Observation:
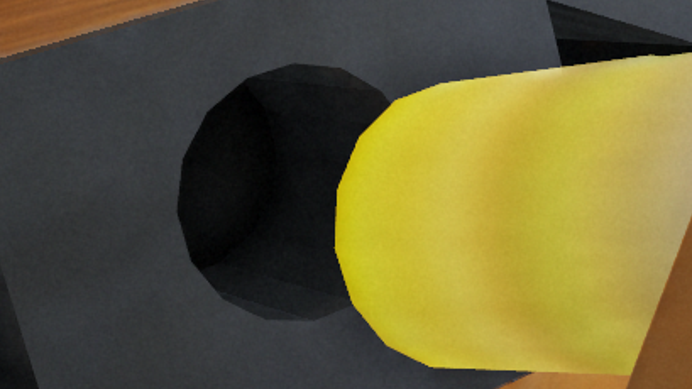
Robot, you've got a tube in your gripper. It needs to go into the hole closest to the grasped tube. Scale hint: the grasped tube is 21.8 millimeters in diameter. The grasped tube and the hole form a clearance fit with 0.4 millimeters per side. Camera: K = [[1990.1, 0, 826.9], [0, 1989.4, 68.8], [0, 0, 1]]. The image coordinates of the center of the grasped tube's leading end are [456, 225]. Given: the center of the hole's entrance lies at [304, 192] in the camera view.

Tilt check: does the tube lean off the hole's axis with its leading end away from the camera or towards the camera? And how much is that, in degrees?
3.9° towards
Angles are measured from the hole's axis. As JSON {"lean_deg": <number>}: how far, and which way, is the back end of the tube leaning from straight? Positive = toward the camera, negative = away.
{"lean_deg": -3.9}
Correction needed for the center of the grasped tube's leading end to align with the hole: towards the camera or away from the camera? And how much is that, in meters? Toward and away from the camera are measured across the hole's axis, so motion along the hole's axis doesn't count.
0.000 m
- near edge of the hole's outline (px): [180, 167]
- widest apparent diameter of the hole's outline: 263 px
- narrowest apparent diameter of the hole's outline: 238 px
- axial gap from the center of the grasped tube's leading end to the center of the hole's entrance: 0.027 m
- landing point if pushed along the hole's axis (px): [306, 195]
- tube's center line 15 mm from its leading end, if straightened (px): [558, 246]
